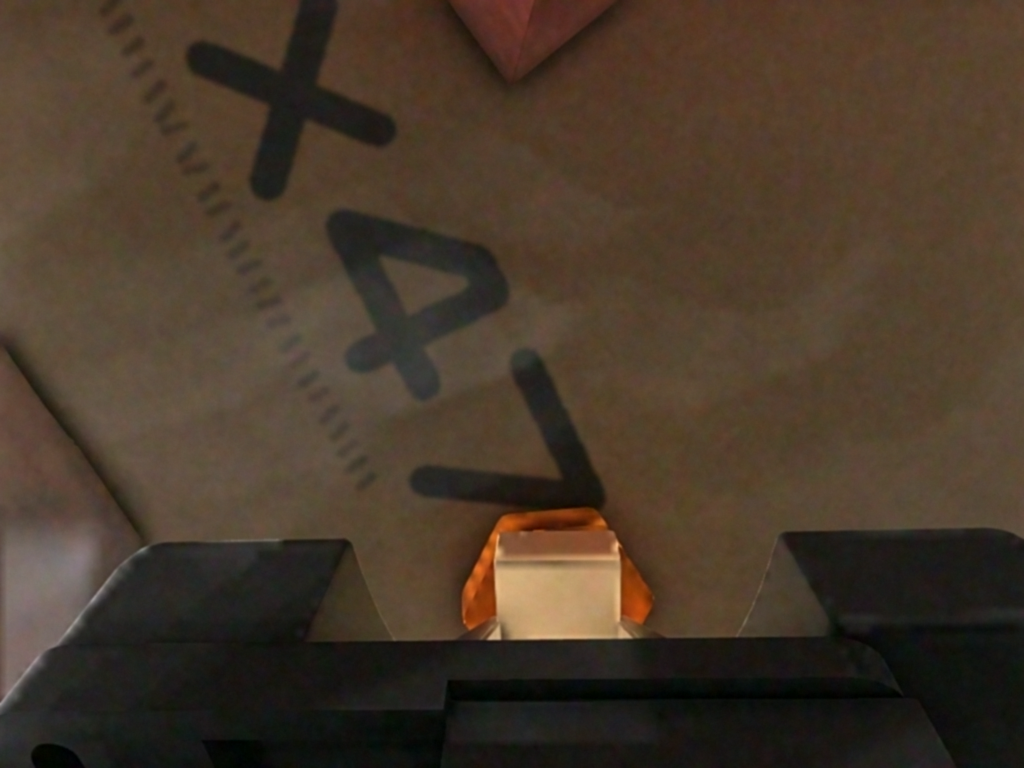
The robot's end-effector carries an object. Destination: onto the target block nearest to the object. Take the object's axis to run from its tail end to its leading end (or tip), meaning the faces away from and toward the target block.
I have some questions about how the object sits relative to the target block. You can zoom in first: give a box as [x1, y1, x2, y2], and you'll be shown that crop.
[330, 408, 690, 768]
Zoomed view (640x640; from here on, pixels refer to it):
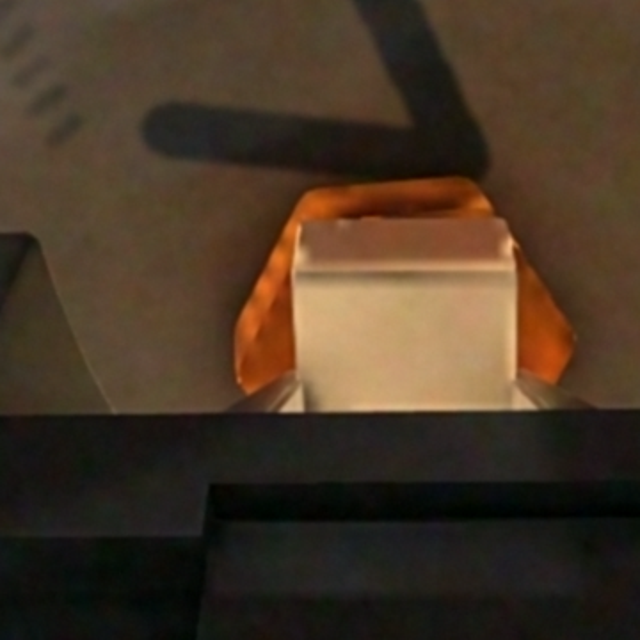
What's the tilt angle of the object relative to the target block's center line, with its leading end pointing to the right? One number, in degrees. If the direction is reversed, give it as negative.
9.8
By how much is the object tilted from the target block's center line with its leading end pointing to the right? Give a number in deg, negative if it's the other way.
9.8
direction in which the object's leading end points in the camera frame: [0.05, -0.23, 0.97]
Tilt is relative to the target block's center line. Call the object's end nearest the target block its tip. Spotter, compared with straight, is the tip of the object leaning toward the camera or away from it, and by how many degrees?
Toward the camera, 2.8°
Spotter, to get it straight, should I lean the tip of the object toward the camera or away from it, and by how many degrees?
Away from the camera, 2.8°
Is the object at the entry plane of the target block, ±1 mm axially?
no
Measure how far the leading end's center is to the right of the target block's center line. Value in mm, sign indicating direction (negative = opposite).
-2
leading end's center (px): [406, 398]
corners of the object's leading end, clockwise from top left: [298, 216], [506, 214], [506, 567], [314, 566]
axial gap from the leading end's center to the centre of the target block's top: 11 mm
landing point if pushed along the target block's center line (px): [394, 360]
